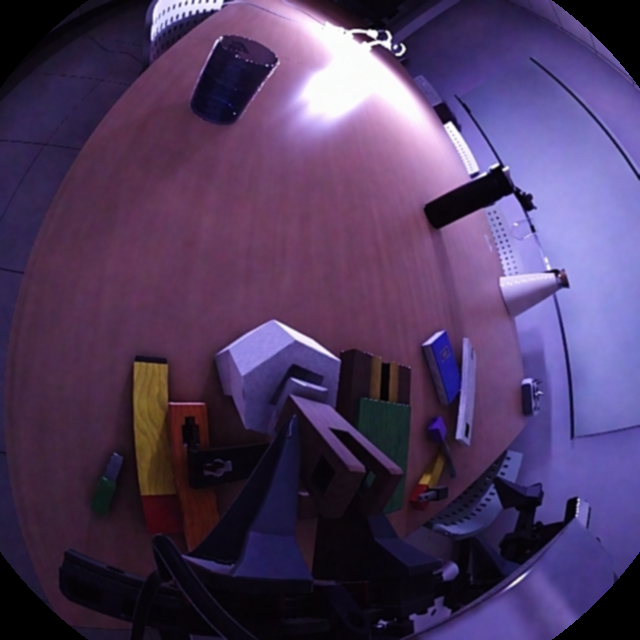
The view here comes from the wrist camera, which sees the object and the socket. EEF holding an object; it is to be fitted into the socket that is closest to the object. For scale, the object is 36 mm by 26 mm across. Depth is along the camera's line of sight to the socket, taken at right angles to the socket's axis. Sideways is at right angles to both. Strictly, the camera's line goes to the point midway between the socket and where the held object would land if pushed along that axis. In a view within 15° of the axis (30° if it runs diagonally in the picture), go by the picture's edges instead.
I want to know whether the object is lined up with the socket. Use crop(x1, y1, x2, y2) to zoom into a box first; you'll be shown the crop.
crop(180, 310, 440, 570)
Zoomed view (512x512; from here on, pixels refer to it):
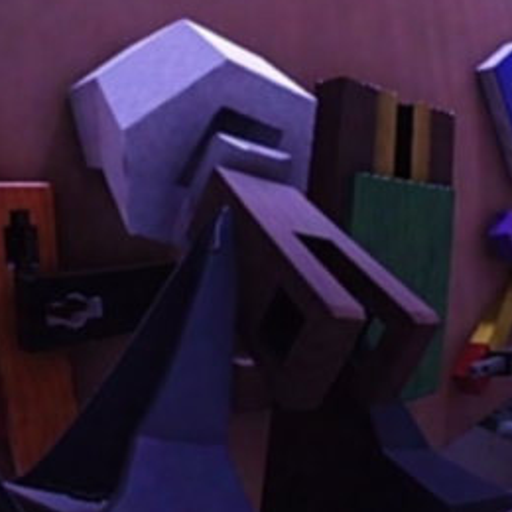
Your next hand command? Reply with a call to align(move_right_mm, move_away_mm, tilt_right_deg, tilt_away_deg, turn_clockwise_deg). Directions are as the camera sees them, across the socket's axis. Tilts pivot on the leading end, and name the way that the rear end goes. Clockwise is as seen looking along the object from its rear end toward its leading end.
align(4.3, 0.2, 0, 13, 5)
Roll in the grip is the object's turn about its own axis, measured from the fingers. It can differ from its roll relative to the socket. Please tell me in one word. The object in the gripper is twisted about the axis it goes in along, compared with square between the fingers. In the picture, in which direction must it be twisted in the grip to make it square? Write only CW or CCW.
CW
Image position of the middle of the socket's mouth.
(225, 168)
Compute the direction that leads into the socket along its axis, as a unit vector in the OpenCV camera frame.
[-0.47, -0.28, 0.84]
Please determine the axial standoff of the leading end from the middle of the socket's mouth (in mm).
12.3
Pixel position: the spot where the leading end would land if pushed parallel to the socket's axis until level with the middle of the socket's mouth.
(214, 176)
